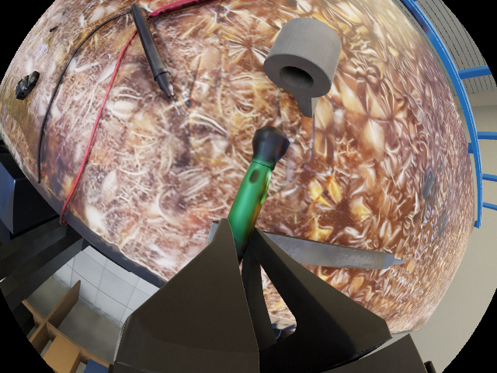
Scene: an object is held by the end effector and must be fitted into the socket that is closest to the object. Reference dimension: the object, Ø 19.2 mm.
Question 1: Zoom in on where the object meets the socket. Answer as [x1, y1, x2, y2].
[200, 20, 460, 280]
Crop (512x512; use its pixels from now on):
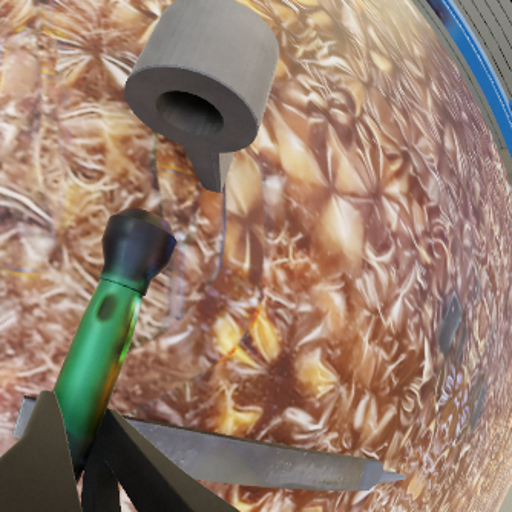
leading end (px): (147, 218)
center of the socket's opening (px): (189, 114)
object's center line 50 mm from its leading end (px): (81, 395)
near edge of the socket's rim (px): (196, 95)
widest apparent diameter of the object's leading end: 59 px
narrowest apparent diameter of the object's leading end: 17 px

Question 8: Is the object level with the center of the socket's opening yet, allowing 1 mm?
no
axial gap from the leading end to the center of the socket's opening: 39.5 mm
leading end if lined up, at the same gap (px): (144, 223)
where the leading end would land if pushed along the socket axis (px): (193, 106)

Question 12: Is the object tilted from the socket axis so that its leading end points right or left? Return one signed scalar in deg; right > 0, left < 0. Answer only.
-2

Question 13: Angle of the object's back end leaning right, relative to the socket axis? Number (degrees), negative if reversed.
2

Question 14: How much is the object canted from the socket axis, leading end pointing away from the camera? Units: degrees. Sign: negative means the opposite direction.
1

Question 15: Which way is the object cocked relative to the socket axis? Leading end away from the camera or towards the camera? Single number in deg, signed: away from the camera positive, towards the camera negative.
1

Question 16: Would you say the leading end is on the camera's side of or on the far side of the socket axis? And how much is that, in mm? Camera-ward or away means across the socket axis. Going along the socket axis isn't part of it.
camera's side, 5.0 mm
